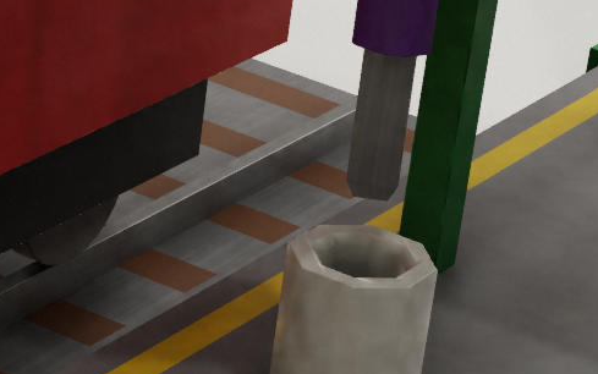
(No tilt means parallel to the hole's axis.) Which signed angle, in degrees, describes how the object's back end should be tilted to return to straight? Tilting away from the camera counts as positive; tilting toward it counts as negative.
-5.4°
